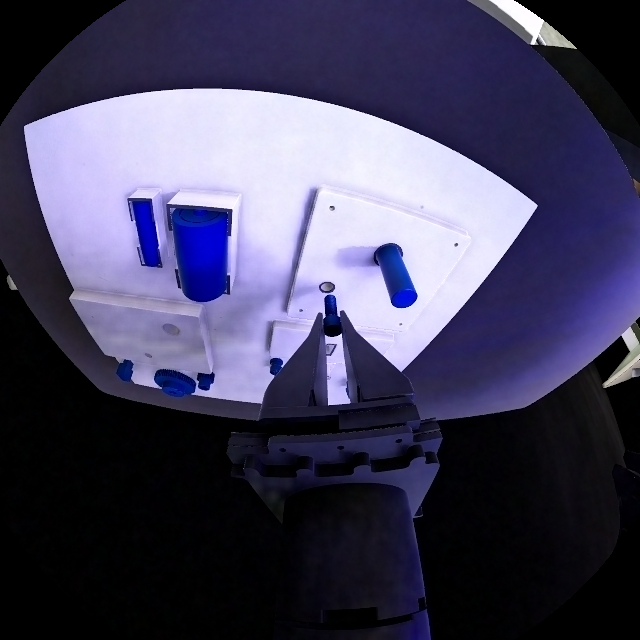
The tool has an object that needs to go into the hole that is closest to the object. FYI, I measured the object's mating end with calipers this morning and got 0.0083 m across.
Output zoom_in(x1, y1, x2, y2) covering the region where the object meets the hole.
zoom_in(270, 270, 370, 370)
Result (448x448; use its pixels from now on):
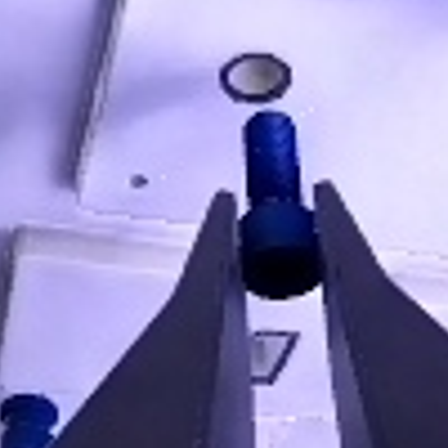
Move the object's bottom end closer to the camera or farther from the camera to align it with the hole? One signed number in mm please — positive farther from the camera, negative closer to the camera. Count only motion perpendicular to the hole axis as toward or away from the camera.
+1.1
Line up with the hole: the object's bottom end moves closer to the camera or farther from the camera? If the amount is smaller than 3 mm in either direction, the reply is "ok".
ok
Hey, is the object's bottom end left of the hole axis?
no
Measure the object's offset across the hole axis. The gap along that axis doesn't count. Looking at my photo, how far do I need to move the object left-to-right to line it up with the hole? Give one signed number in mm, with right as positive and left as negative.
-1.3 mm
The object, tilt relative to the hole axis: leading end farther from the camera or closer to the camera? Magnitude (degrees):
farther, 1°
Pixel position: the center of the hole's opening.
(256, 78)
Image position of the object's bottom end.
(269, 128)
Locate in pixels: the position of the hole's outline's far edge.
(257, 98)
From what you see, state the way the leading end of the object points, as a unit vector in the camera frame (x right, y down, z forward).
[-0.05, -0.77, 0.64]
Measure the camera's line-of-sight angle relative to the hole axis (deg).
44°
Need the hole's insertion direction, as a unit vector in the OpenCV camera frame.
[-0.04, -0.77, 0.63]
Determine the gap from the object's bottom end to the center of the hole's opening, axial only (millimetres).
12.3 mm
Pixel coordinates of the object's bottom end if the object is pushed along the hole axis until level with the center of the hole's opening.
(264, 73)
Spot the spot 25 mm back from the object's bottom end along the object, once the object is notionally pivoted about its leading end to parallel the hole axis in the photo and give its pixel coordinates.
(280, 256)
